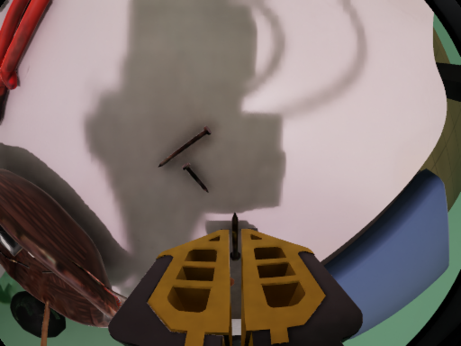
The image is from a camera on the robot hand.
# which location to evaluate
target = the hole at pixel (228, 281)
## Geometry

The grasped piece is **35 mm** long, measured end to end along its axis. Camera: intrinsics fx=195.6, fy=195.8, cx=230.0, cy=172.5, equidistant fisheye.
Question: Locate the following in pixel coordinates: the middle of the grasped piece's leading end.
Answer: [235, 256]

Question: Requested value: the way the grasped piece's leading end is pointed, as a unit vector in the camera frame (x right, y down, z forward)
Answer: [0.02, 0.84, 0.54]

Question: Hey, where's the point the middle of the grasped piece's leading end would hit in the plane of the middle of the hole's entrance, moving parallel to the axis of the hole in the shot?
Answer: [235, 277]

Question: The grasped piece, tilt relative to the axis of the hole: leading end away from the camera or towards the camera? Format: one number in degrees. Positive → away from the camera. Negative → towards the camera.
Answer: 7.1

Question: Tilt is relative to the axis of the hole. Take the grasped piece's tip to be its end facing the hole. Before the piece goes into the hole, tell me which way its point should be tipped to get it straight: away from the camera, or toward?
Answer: Toward

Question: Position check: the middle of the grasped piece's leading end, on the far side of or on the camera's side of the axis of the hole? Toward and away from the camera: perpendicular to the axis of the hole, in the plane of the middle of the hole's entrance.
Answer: Far side

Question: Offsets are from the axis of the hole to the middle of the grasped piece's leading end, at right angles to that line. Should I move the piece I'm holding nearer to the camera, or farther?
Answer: I should move it nearer.

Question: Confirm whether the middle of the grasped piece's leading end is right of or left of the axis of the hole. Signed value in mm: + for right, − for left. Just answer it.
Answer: 4.3
